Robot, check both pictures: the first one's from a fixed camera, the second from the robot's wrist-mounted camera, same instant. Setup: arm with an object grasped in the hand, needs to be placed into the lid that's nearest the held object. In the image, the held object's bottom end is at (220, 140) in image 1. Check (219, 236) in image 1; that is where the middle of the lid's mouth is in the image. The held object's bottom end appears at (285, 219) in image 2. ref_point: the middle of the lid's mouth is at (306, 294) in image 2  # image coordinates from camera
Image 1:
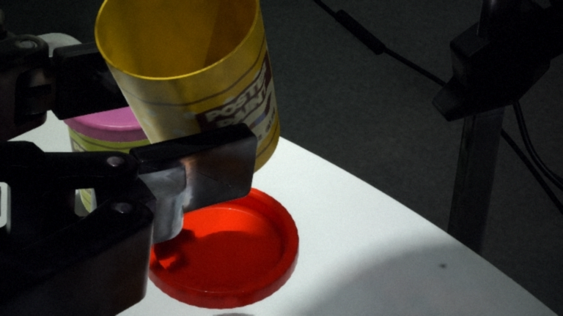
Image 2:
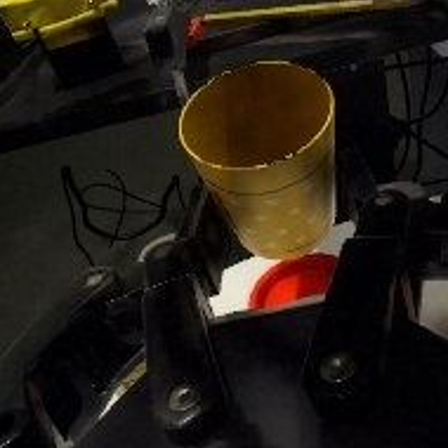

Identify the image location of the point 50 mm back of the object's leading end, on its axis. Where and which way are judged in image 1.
(181, 29)

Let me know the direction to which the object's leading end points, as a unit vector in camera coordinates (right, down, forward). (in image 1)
[0.18, 0.61, 0.77]

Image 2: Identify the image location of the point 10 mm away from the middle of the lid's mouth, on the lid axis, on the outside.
(302, 278)

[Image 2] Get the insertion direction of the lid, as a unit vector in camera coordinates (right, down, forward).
[0.24, 0.80, 0.55]

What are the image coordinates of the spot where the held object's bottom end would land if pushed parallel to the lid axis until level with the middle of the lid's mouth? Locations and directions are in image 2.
(305, 293)

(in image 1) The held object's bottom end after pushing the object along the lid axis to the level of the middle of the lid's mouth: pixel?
(220, 234)

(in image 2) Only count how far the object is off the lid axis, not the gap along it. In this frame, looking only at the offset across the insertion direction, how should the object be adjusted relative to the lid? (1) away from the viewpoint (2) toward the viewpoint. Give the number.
2

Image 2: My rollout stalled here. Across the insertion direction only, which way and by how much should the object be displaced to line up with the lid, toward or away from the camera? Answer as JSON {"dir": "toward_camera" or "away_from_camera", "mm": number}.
{"dir": "toward_camera", "mm": 1}

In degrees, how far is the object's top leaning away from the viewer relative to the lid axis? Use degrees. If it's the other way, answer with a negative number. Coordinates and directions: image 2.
-15

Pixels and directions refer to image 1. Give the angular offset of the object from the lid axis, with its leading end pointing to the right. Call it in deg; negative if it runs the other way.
12

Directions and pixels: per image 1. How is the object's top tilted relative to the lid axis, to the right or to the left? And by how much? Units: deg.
Left, 12 degrees
